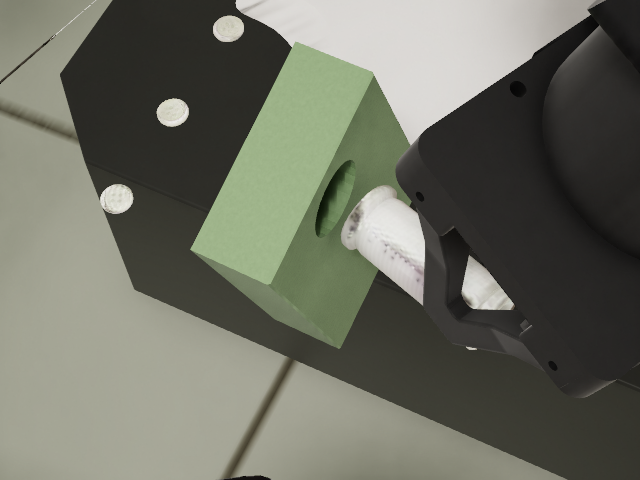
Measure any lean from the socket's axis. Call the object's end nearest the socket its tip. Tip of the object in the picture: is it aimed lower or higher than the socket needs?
higher

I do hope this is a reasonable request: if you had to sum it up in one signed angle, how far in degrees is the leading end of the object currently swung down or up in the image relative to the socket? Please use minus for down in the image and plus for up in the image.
+14°

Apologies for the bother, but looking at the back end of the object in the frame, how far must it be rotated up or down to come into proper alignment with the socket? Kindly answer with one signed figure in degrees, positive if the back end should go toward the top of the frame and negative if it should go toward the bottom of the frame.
+14°

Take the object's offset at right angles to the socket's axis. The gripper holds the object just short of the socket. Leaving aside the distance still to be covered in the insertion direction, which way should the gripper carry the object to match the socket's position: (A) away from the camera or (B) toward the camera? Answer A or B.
B

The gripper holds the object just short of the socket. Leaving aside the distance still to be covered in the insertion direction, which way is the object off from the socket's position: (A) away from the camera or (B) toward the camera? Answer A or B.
A

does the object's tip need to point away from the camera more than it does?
no

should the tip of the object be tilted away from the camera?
no
